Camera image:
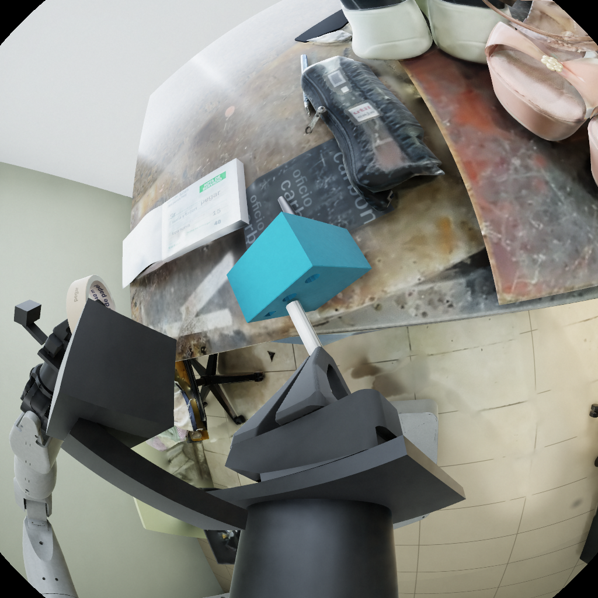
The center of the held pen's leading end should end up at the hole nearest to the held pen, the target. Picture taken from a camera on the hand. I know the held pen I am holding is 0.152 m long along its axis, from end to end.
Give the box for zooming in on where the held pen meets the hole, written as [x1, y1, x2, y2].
[230, 270, 330, 370]
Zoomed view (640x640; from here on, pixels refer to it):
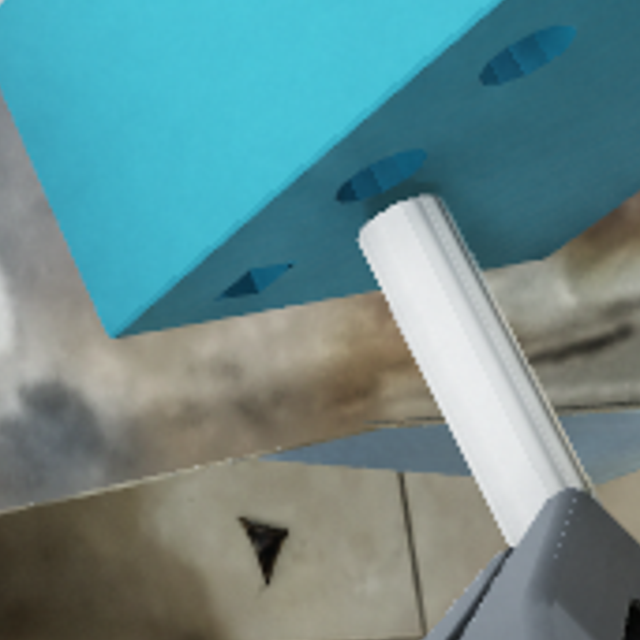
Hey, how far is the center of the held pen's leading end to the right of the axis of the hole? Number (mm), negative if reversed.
-0.3
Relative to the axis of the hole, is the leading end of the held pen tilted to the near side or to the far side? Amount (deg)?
6.2 degrees to the far side
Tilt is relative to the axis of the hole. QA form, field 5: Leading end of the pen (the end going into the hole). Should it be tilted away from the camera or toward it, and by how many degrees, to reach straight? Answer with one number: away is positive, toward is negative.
-6.2°
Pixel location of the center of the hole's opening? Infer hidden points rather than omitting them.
(381, 176)
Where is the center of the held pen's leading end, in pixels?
(401, 221)
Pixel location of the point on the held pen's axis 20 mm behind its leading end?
(483, 382)
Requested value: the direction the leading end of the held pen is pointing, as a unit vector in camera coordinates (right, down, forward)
[-0.43, -0.82, 0.38]
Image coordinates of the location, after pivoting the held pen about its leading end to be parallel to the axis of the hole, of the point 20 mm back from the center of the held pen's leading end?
(486, 386)
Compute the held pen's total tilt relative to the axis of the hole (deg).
6.2
